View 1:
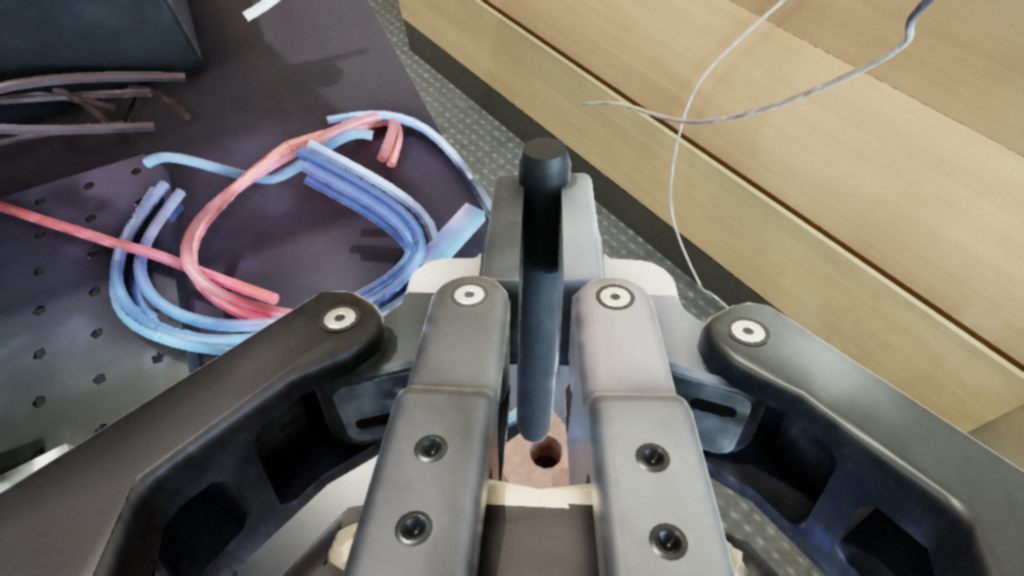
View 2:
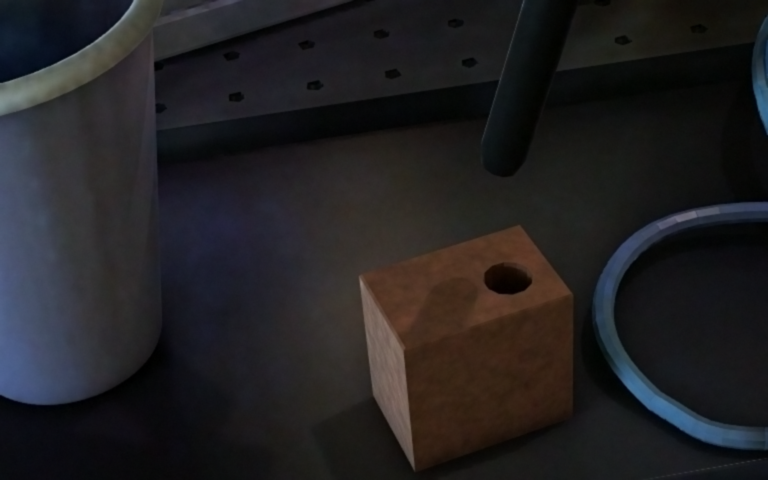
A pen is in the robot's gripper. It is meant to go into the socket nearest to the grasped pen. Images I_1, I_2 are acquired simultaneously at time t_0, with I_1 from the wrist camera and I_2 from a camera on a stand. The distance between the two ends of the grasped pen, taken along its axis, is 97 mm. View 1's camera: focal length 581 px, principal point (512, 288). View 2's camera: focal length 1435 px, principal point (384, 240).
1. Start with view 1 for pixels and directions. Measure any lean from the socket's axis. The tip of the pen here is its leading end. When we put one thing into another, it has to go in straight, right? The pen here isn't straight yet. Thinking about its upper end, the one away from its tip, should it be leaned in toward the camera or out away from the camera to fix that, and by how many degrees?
In toward the camera, 16 degrees.
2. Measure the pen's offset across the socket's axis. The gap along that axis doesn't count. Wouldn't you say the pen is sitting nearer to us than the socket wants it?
Yes
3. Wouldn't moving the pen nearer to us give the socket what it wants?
No
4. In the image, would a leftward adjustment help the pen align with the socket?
No
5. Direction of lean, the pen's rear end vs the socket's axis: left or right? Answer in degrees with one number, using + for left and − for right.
-1
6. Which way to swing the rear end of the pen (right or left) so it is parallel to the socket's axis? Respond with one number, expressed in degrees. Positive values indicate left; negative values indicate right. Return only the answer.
+1
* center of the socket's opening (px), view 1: (546, 451)
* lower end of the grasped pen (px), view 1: (533, 429)
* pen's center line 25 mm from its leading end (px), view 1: (535, 379)
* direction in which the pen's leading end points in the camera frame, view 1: [0.00, 0.74, 0.68]
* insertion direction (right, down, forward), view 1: [0.04, 0.53, 0.85]
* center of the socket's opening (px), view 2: (508, 278)
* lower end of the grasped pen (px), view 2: (500, 163)
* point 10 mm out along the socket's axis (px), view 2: (506, 245)
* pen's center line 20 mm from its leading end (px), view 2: (521, 95)
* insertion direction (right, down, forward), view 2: [0.08, 0.77, 0.63]
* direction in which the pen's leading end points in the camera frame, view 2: [-0.17, 0.69, 0.70]
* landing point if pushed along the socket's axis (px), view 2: (503, 265)
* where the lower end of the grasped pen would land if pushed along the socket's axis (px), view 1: (534, 457)
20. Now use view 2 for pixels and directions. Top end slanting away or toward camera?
toward
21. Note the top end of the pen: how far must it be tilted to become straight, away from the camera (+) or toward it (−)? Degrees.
5°
